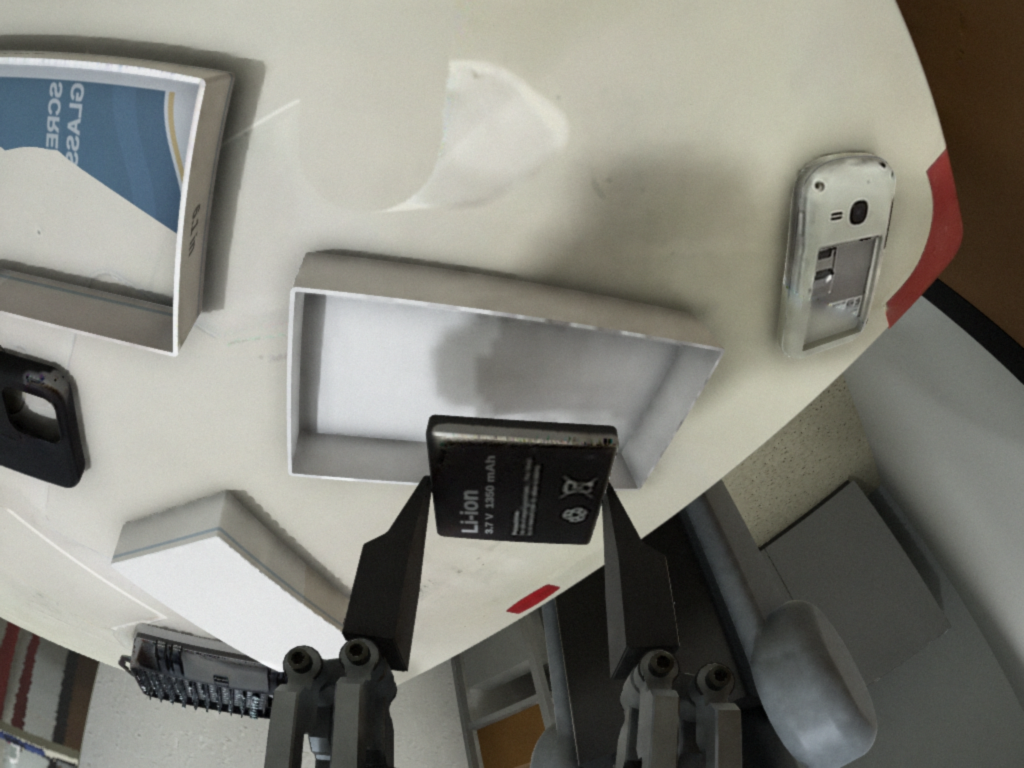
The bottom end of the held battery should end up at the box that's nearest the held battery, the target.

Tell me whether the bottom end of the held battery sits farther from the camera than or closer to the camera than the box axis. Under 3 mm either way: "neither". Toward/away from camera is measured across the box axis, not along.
Closer

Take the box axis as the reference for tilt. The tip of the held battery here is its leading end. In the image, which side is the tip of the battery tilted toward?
Right

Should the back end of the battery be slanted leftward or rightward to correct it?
It should be slanted rightward.

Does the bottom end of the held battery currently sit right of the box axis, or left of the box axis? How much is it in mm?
Left, 2.1 mm

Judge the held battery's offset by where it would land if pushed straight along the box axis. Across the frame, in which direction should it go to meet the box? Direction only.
right

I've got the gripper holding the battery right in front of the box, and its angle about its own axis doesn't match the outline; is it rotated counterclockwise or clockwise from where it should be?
It's rotated 13° counterclockwise from where it should be.

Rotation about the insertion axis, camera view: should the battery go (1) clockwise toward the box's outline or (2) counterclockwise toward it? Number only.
1

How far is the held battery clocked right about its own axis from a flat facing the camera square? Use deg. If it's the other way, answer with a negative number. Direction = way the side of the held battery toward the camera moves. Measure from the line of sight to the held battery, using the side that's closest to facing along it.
2
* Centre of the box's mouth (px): (507, 414)
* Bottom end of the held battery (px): (518, 478)
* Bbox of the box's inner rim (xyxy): [291, 288, 722, 489]
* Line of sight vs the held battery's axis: 51°
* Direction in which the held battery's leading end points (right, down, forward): [0.04, -0.64, 0.77]
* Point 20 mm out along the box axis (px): (518, 453)
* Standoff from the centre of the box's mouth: 35.7 mm
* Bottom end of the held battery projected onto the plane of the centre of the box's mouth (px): (498, 404)
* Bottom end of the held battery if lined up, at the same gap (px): (528, 488)
